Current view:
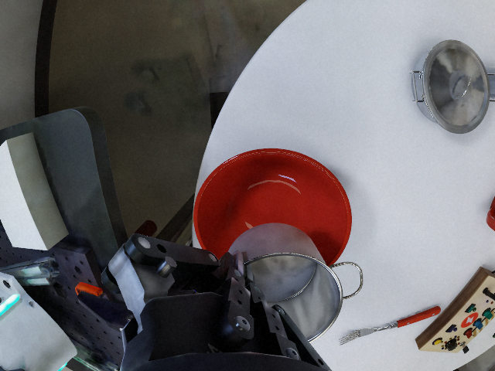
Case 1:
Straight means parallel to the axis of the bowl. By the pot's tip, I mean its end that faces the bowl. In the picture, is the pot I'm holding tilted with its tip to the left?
Yes
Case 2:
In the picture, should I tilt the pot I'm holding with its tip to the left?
No
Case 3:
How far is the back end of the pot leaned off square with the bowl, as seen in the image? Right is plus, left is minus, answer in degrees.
7°
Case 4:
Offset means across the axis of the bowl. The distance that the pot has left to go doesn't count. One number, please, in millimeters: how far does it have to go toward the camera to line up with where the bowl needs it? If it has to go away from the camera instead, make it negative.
+26.1 mm
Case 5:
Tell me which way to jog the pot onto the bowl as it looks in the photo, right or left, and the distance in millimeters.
Left, 4.6 millimeters
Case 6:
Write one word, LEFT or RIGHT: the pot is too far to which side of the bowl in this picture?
RIGHT
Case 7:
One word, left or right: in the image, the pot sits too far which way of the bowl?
right
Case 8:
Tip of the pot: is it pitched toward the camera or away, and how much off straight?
Away, 10°
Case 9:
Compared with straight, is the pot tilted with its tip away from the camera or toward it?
It's tilted with its tip away from the camera.
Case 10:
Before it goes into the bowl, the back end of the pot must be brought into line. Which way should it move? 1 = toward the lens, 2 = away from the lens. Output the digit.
2
